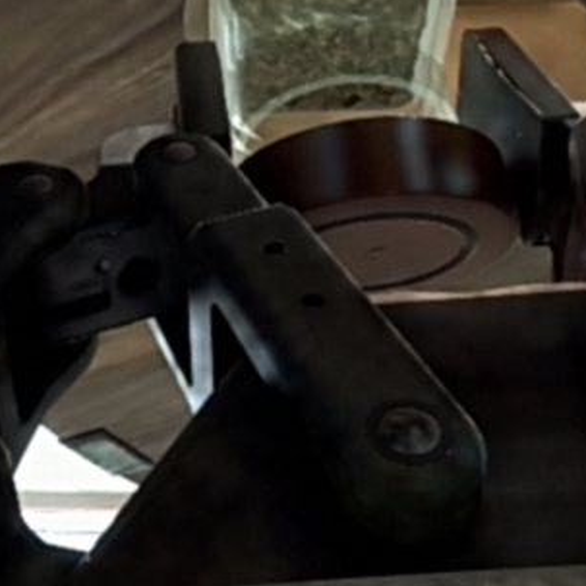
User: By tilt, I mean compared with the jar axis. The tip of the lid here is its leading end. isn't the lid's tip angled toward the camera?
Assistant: yes
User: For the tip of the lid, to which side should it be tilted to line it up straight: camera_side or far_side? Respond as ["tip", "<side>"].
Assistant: ["tip", "far_side"]
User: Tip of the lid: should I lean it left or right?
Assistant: Left.
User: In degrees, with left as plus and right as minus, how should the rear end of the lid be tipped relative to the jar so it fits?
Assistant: -1.7°
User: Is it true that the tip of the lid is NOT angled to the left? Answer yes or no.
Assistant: yes
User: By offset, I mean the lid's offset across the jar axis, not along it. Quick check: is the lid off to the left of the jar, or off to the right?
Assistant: It's off to the right.
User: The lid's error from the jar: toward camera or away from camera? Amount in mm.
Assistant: Toward camera, 2.7 mm.
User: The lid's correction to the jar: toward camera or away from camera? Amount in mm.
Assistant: Away from camera, 2.7 mm.
